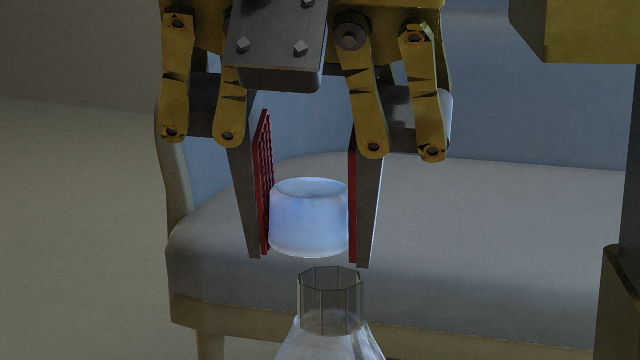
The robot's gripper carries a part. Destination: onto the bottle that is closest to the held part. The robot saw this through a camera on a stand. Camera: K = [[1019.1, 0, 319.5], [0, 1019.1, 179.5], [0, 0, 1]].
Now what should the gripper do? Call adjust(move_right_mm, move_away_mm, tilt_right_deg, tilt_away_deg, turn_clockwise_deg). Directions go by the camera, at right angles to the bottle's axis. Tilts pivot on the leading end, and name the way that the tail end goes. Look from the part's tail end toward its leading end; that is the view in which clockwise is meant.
adjust(7.8, 0.7, -1, 0, 0)
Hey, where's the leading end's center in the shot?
(309, 243)
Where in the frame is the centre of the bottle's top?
(330, 277)
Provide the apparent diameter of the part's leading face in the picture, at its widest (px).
83
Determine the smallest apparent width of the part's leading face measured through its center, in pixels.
30
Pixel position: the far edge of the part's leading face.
(310, 229)
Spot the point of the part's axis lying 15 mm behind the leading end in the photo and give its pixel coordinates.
(310, 206)
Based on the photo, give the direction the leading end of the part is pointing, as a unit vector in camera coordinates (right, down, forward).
[-0.02, 0.95, 0.30]
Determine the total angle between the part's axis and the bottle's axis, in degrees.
1
